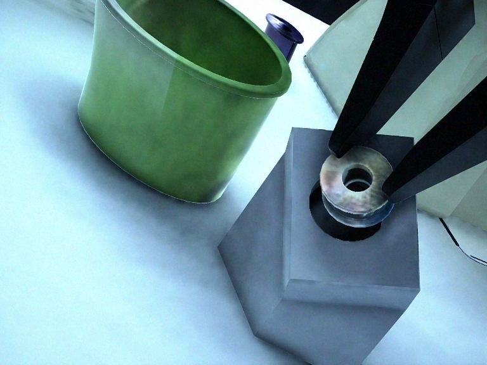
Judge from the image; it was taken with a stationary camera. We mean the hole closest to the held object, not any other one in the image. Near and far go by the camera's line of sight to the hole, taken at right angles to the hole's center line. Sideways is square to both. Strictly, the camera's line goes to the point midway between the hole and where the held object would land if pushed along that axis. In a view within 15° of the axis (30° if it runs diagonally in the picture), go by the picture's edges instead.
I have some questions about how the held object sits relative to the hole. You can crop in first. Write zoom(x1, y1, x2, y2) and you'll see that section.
zoom(270, 130, 450, 310)
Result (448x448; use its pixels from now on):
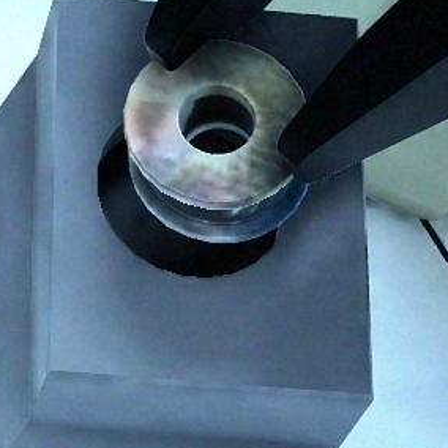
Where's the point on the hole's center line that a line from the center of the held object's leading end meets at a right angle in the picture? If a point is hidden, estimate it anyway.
(200, 171)
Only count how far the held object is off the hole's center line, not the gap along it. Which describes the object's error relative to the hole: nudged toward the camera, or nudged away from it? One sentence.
It's nudged away from the camera.
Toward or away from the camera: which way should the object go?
Toward the camera
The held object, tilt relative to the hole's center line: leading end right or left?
right
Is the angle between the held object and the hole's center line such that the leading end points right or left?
right
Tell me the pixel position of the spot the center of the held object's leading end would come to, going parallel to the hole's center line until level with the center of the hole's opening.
(211, 177)
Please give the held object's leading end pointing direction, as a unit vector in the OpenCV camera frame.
[0.04, 0.45, 0.89]
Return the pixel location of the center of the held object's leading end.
(219, 161)
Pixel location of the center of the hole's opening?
(193, 187)
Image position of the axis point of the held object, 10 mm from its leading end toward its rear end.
(224, 124)
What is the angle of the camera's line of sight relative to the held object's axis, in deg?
26
